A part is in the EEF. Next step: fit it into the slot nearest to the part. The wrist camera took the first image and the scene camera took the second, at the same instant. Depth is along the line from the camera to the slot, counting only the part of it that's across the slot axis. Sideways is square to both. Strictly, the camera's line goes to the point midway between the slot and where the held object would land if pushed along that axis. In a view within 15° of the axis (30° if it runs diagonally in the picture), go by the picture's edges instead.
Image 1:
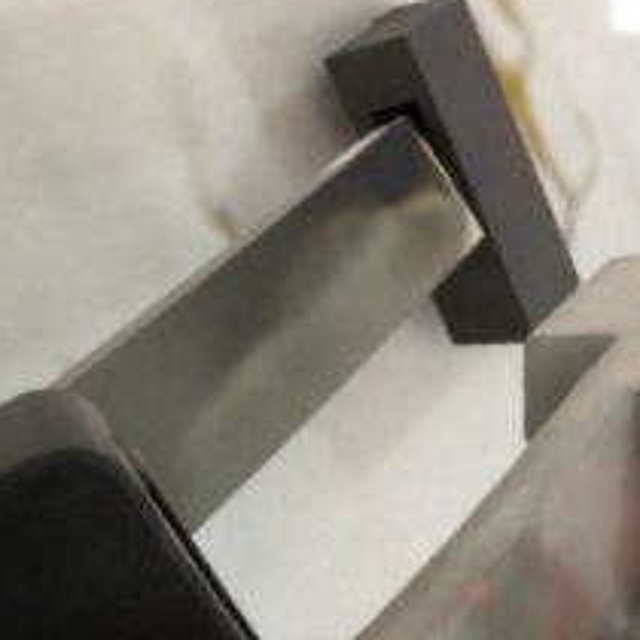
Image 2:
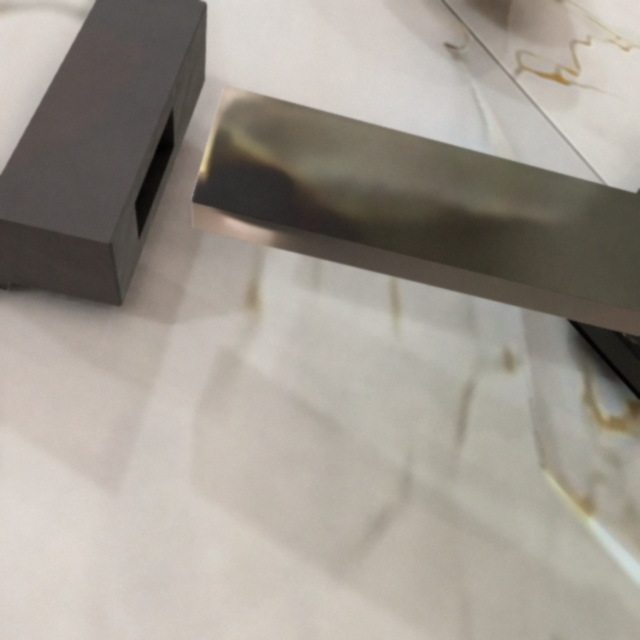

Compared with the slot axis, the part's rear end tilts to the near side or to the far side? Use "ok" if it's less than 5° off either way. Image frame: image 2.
ok
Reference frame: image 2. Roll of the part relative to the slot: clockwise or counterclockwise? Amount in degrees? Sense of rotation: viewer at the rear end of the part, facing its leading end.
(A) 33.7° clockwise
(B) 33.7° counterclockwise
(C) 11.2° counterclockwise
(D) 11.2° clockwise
C
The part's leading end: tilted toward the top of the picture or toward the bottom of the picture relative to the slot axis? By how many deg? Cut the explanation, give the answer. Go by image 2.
Up, 0.5°
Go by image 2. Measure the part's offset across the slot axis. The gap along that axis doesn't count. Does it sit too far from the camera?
No.
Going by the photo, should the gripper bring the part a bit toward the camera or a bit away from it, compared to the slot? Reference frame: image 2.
A bit away from the camera, 9.9 mm.
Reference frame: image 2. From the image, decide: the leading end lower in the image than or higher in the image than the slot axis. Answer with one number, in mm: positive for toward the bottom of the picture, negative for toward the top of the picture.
-7.0
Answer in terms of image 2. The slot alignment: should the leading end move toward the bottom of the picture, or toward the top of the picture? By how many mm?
Down, 7.0 mm
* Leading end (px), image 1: (426, 183)
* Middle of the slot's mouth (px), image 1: (419, 167)
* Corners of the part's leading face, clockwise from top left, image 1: (368, 133), (408, 113), (485, 234), (442, 249)
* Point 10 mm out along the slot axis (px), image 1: (398, 186)
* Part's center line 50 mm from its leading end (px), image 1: (298, 301)
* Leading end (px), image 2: (207, 156)
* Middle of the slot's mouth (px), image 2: (156, 172)
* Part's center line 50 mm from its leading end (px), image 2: (397, 204)
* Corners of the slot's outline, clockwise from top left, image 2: (173, 105), (174, 146), (138, 240), (134, 203)
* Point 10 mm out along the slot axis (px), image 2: (192, 181)
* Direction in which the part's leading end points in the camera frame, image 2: [-0.97, -0.23, -0.09]
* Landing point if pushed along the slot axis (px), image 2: (152, 143)
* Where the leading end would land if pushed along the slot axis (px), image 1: (454, 156)
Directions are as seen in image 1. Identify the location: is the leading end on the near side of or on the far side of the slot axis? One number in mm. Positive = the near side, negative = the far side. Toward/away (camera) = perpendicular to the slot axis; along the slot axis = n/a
11.3
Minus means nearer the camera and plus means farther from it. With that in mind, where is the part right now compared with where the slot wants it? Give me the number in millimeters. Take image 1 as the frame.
-11.3 mm
